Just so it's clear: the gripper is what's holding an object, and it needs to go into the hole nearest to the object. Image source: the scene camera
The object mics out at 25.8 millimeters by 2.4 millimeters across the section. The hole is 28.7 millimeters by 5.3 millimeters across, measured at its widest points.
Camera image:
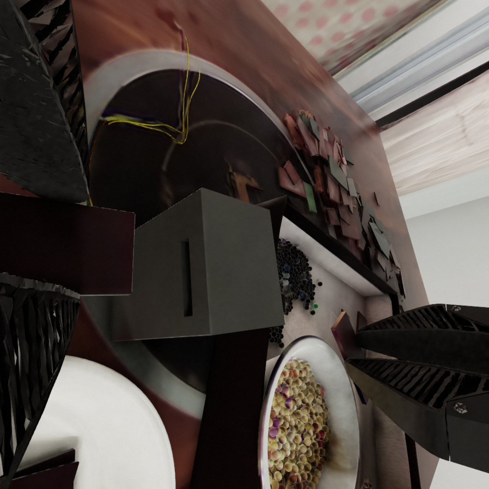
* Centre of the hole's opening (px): (186, 276)
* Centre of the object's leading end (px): (133, 252)
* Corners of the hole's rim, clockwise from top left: (180, 240), (188, 237), (192, 315), (183, 316)
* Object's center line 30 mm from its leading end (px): (7, 243)
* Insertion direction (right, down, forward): [0.69, 0.12, 0.71]
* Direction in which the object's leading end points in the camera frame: [0.78, 0.10, 0.61]
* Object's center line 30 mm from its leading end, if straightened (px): (8, 240)
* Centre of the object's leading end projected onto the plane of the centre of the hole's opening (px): (190, 258)

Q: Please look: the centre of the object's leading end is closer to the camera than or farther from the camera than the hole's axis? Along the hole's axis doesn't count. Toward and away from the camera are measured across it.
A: Closer

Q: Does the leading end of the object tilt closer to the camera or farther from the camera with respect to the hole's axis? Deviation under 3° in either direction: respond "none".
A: Closer

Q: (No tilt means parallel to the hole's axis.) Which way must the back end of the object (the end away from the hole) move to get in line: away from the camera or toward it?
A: Toward it

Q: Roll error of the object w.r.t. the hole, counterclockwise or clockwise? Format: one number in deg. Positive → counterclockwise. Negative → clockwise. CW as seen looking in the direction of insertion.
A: -3

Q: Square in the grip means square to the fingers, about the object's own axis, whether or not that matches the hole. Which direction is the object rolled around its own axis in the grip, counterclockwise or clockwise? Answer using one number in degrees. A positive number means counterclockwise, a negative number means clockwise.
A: -2
